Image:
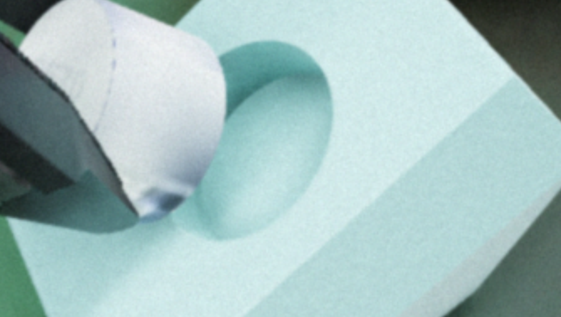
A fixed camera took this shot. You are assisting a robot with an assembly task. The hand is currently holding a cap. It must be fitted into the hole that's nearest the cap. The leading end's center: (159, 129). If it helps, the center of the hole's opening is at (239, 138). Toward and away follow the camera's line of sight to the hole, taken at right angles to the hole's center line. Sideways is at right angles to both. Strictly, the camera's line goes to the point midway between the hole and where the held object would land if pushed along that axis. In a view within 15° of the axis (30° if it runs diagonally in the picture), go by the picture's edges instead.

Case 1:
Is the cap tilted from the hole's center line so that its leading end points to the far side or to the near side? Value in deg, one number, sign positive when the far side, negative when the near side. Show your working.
If it were straight, the cap would be seen about 47° from end-on
It's seen about 55° from end-on
Its back end leans 55 - 47 = 8° to the far side, so its leading end points to the near side
Answer: -8
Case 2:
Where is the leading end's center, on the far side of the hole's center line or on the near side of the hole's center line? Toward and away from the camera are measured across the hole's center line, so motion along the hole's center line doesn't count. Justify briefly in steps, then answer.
Leading end at (159, 129), hole at (239, 138)
Gap along the axis ≈ 6.9 mm
Pushed straight in, it lands at (185, 145)
Its miss has a component of 42.2 px to the far side
Scale that way ≈ 4.37 px/mm
Offset = 42.2 / 4.37 = 9.7 mm
Answer: far side
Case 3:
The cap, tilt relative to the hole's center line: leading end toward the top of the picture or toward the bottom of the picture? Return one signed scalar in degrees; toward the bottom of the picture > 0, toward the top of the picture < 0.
-9
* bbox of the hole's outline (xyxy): [155, 41, 332, 241]
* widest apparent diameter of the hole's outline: 216 px
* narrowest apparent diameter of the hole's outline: 158 px
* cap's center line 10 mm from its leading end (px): (111, 111)
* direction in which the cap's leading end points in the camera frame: [0.75, 0.26, 0.61]
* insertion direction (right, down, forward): [0.60, 0.35, 0.72]
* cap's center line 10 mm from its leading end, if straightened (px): (120, 105)
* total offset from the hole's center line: 11.2 mm
